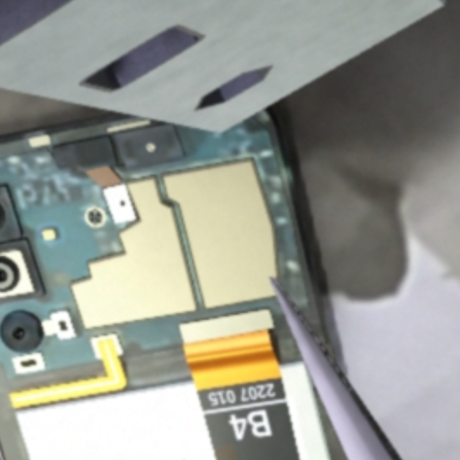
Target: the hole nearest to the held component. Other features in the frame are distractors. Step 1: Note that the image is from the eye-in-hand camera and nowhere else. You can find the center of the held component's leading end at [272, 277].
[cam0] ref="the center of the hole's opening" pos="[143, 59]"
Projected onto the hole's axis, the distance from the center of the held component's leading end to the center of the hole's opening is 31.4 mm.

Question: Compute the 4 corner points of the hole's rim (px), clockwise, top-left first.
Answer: [81, 81], [172, 26], [202, 39], [116, 90]
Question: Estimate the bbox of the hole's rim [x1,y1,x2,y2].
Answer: [81, 26, 202, 90]
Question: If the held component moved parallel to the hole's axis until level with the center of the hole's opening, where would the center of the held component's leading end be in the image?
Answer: [162, 64]
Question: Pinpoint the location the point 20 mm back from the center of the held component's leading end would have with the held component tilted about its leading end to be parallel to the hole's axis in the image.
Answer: [345, 419]
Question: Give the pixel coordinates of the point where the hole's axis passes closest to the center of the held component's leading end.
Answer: [256, 280]
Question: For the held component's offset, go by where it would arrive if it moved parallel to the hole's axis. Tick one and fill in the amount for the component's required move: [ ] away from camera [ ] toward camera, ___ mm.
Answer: Toward camera, 7 mm
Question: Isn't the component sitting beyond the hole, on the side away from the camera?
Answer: Yes
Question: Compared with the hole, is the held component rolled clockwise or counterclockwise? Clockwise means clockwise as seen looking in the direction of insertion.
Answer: clockwise
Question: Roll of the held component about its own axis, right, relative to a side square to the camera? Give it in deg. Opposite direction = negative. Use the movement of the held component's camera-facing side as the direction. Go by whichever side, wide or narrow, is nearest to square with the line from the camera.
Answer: -7
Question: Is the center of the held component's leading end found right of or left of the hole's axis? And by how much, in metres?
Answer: right, 0.002 m
